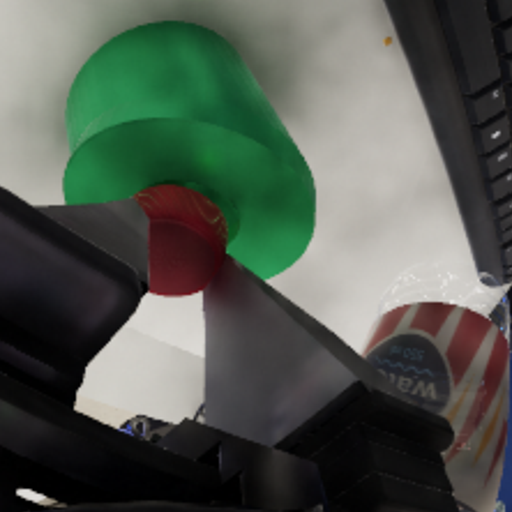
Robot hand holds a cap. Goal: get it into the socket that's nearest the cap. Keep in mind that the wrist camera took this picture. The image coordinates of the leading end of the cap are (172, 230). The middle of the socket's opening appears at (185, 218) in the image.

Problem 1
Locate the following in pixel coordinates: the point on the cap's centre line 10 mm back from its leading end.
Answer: (168, 254)

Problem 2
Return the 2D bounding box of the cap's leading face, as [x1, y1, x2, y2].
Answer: [118, 184, 228, 271]

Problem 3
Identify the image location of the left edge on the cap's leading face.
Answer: (118, 218)

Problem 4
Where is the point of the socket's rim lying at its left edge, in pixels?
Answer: (131, 205)

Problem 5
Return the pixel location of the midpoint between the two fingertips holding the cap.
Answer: (173, 234)

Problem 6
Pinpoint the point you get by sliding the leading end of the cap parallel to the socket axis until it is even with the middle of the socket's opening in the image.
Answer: (181, 197)

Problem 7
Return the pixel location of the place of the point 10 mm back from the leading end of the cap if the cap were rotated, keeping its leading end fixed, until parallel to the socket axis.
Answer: (165, 259)

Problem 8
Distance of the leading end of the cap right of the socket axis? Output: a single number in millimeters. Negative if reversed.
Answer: -2.7

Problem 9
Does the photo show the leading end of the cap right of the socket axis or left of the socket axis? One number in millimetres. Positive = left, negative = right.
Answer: 2.7

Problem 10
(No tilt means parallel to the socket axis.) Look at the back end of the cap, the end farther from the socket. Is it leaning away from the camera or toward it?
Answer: Toward it

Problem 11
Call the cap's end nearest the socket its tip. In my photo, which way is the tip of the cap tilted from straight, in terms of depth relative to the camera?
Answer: Away from the camera

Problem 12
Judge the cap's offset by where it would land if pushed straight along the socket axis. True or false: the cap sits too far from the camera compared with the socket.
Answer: False

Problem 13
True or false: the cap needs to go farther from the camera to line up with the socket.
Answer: True
